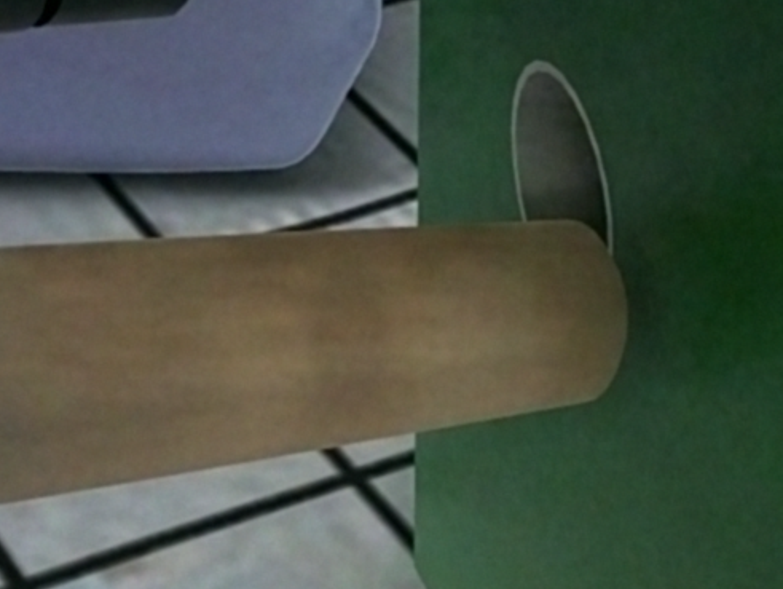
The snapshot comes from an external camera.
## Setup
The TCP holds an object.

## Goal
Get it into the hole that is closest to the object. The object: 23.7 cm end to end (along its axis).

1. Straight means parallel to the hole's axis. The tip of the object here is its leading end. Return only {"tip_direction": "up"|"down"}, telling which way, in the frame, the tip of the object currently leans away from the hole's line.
{"tip_direction": "down"}
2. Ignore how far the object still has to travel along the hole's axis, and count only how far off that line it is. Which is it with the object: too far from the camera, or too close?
Too close to the camera, 8.0 mm.
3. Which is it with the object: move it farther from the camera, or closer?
Move it farther from the camera, 8.0 mm.
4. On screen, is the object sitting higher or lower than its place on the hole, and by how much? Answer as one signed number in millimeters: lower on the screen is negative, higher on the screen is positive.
-8.1 mm
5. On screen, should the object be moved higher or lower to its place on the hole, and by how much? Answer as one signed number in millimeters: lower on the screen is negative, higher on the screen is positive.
+8.1 mm
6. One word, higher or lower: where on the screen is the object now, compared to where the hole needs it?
lower
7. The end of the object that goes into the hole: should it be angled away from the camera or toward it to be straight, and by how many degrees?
Toward the camera, 12.0°
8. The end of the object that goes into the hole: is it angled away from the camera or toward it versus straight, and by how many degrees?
Away from the camera, 12.0°
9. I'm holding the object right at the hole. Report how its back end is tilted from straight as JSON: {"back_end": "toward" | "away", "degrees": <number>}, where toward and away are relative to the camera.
{"back_end": "toward", "degrees": 12.0}
